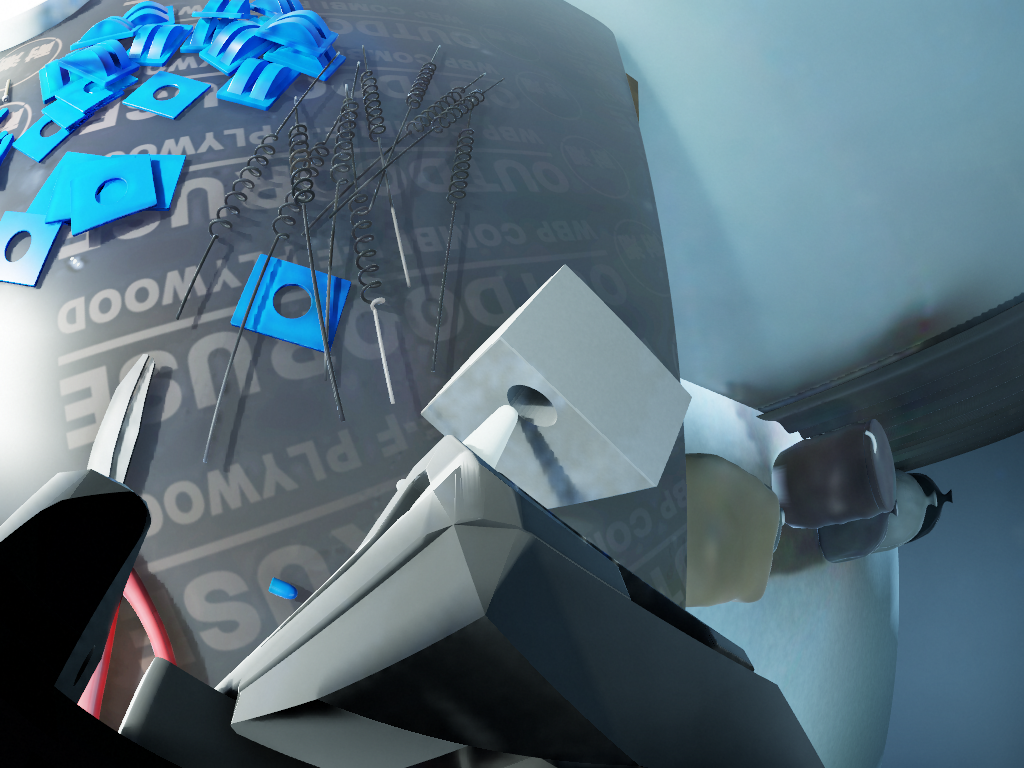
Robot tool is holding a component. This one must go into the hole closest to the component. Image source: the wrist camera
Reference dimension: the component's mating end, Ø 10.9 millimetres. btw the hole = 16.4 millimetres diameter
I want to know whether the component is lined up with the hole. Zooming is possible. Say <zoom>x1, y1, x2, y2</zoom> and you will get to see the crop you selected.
<zoom>450, 360, 600, 510</zoom>
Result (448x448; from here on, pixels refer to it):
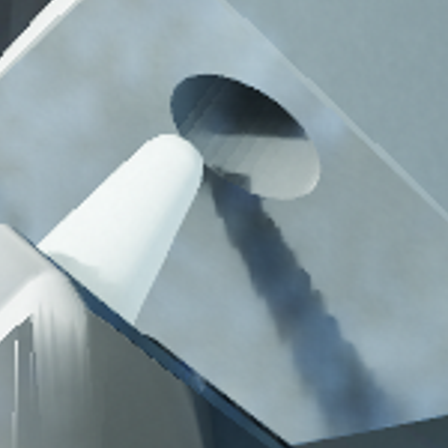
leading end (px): (183, 148)
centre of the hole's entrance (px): (243, 138)
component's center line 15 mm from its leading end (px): (101, 261)
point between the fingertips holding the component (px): (31, 333)
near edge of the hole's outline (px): (273, 99)
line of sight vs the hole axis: 57.1°
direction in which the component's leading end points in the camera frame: [0.50, -0.66, 0.56]
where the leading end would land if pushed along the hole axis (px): (196, 131)
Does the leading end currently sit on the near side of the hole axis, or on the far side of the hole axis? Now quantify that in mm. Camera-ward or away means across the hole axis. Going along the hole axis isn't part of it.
far side, 3.9 mm
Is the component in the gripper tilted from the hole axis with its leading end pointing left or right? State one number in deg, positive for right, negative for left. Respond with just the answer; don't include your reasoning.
-0.6
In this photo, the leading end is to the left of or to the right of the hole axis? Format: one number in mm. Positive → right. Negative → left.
-4.1
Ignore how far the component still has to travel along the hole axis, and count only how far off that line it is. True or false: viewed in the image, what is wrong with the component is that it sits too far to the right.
False
